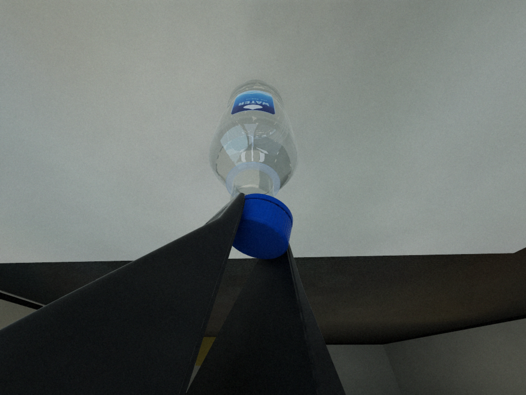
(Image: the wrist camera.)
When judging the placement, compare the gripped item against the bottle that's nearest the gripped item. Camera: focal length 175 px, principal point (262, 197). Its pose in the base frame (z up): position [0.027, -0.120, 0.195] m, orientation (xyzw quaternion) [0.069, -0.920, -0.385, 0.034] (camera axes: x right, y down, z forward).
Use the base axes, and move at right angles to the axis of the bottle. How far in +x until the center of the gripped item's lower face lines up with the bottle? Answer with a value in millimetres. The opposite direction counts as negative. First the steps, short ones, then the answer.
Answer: Move right ≈ -5.6 mm, along [-0.99, -0.12, 0.00]
Move away from the camera ≈ -0.9 mm, along [-0.12, 0.99, 0.00]
x: -5.6 × -0.99 + -0.9 × -0.12 = 5.7 mm
So: 5.7
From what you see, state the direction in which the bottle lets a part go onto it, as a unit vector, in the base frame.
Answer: [0.00, 0.00, -1.00]
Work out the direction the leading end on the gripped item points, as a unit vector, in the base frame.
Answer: [-0.27, 0.03, -0.96]
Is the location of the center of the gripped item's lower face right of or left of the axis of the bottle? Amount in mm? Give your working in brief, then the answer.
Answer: Leading end at (262, 216), bottle at (252, 201)
Gap along the axis ≈ 9.6 mm
Pushed straight on, it lands at (262, 202)
Its miss has a component of 10.4 px right
Scale that way ≈ 1.86 px/mm
Offset = 10.4 / 1.86 = 5.6 mm
So: 5.6 mm right
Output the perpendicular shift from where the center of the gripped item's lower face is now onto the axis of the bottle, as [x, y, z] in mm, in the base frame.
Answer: [5.6, -0.2, 0.0]
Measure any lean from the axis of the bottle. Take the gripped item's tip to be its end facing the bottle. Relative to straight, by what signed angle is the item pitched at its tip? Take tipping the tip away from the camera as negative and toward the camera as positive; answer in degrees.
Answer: -4°
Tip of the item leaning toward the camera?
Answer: No
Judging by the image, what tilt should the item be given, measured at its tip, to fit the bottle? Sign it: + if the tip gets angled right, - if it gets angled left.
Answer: -15°
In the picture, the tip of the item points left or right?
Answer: right
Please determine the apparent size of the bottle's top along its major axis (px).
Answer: 45
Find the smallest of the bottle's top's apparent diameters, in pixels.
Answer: 30
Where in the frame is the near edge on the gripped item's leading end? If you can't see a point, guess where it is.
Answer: (264, 193)
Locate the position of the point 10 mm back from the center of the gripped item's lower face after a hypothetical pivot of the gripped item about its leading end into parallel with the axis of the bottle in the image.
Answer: (263, 233)
